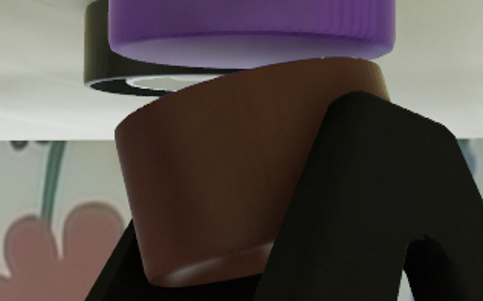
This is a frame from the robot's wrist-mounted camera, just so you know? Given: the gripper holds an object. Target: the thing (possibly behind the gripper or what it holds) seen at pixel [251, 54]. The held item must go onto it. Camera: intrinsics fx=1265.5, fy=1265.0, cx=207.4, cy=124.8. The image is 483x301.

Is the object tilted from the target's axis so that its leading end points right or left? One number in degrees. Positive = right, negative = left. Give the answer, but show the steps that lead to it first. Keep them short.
Leading end at [247, 103]
10 mm back along its center line: [269, 192]
If it were straight, that would be at [246, 196]
The difference has a component of 22.4 px right
At about 9.41 px/mm, that's 22.4 / 9.41 = 2.4 mm
Its rear end leans asin(2.4 / 10) = 14° that way, so its leading end points left
=> -14
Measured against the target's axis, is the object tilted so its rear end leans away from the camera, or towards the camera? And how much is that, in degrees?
8° towards
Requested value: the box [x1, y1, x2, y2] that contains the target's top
[111, 34, 394, 69]
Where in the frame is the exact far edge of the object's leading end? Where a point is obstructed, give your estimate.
[251, 130]
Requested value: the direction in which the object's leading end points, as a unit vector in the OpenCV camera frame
[-0.23, -0.95, 0.21]
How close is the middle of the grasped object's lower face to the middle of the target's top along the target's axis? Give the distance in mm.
5.7 mm
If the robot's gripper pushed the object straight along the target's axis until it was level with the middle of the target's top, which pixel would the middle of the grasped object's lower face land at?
[247, 50]
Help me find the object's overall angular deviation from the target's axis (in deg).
16
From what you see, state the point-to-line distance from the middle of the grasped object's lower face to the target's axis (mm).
2.9
